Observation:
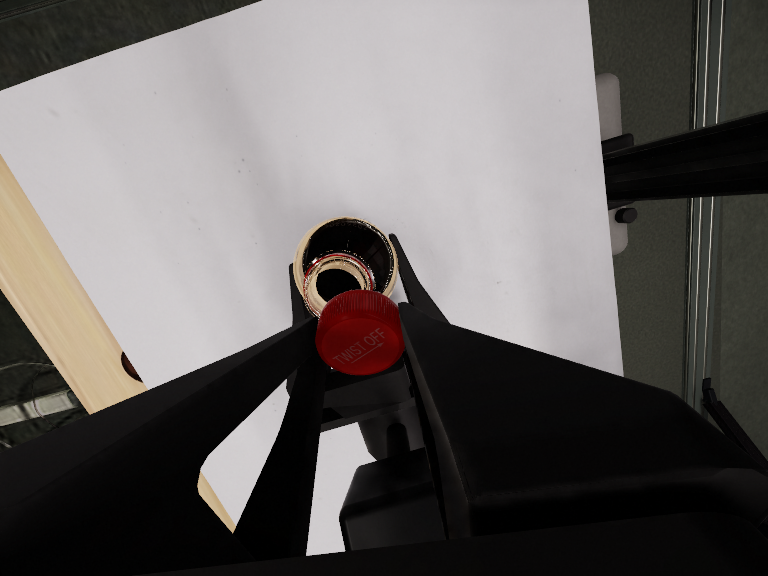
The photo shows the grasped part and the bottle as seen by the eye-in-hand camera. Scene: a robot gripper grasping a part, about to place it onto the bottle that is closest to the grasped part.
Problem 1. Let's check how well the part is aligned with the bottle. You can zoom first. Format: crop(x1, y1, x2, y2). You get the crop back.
crop(260, 200, 450, 390)
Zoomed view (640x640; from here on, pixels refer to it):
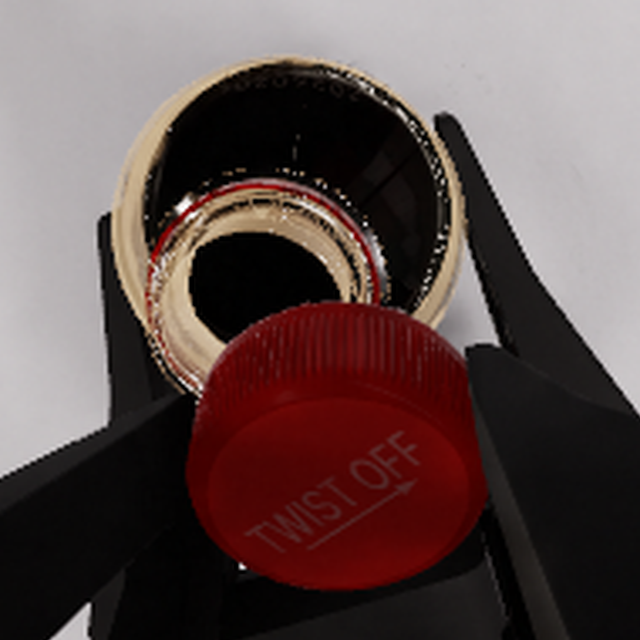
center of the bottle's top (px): (253, 323)
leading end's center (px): (342, 413)
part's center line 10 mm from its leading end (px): (340, 480)
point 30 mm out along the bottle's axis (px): (213, 421)
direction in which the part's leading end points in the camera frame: [-0.05, -0.55, 0.83]
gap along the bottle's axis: 12 mm
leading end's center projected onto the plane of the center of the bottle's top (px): (344, 377)
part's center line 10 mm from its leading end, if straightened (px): (339, 452)

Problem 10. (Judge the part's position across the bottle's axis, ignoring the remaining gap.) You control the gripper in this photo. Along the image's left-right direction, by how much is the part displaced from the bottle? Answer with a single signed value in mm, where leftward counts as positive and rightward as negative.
-12 mm

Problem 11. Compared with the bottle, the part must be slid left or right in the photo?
Left

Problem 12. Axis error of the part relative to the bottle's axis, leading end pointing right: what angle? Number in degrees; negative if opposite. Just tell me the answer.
-4

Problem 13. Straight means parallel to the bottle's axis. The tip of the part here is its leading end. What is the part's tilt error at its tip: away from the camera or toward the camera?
The tip is off by 18° toward the camera.

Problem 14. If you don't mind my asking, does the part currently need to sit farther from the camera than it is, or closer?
closer

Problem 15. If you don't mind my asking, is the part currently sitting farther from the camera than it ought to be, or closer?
farther
